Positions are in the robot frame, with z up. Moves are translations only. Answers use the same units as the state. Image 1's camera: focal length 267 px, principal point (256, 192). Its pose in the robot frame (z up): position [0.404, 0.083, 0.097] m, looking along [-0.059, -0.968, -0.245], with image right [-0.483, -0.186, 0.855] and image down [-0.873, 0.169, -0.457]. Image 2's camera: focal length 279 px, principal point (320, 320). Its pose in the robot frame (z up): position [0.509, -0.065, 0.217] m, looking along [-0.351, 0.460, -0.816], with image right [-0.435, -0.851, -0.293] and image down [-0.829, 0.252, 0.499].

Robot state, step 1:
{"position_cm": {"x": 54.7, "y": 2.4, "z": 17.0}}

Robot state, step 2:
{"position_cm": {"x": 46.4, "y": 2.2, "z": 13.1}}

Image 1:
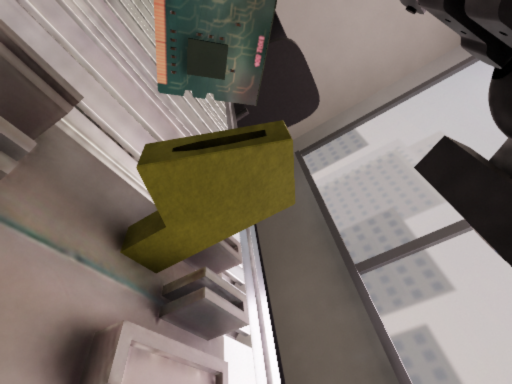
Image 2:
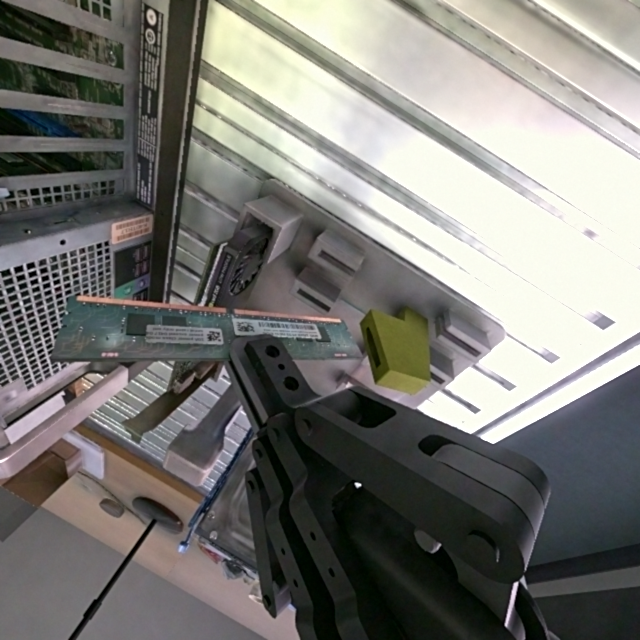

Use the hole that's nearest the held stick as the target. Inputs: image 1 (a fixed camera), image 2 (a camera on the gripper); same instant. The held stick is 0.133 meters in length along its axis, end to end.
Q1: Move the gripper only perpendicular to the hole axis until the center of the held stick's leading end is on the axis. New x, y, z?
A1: {"x": 46.4, "y": 2.3, "z": 13.1}
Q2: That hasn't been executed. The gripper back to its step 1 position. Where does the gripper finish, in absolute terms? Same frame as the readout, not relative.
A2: {"x": 54.7, "y": 2.4, "z": 17.0}
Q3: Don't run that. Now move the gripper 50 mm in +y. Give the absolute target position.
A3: {"x": 46.4, "y": 7.2, "z": 13.1}
